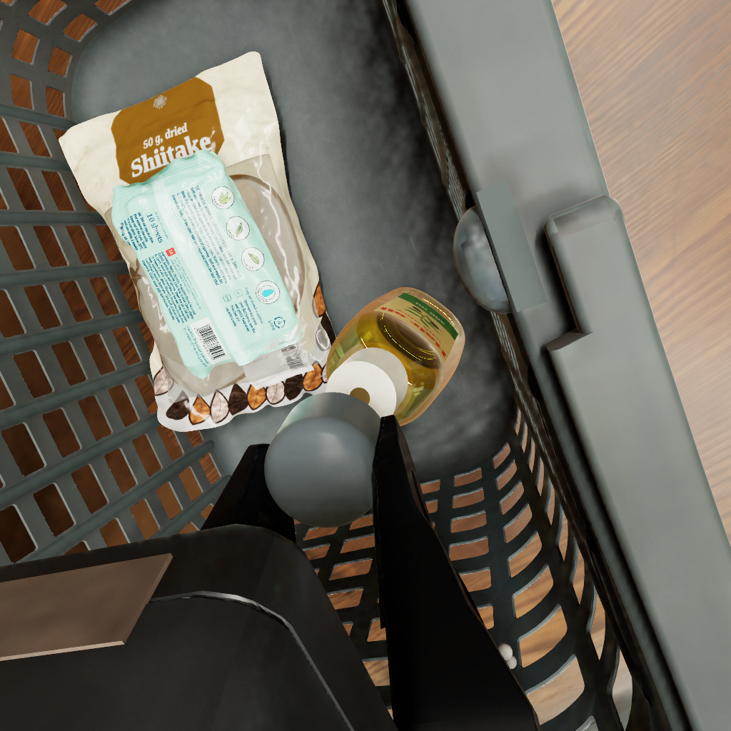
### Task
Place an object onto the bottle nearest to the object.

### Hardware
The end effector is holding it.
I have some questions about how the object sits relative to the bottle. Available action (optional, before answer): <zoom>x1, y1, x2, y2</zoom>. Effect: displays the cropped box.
<zoom>230, 330, 430, 530</zoom>
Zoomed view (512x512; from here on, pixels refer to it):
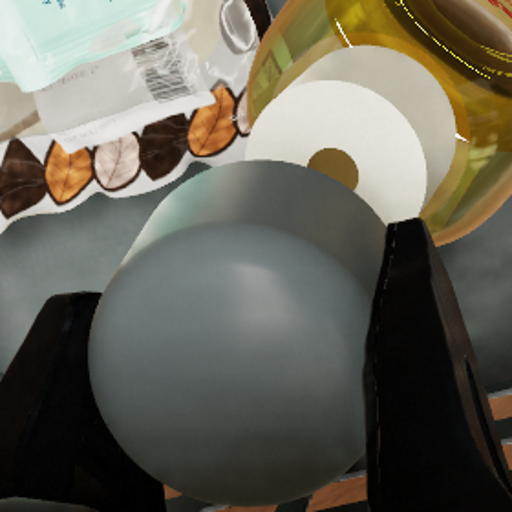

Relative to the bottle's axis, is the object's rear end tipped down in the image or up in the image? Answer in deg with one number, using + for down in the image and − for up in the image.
1

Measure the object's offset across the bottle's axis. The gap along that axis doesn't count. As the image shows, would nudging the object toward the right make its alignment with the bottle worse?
Yes

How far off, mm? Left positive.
-1.2 mm

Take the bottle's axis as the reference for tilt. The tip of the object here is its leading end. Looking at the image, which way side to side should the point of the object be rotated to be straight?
Right

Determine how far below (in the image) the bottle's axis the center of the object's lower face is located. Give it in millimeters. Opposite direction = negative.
4.3

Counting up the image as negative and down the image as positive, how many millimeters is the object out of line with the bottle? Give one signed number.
+4.3 mm
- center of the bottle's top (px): (331, 174)
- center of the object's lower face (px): (268, 290)
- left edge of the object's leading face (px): (132, 285)
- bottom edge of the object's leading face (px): (271, 415)
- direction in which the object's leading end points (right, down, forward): [0.11, -0.27, 0.96]
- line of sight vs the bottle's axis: 24 degrees
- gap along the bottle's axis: 33.3 mm
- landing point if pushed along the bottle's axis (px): (340, 202)
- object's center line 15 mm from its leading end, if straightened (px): (226, 343)
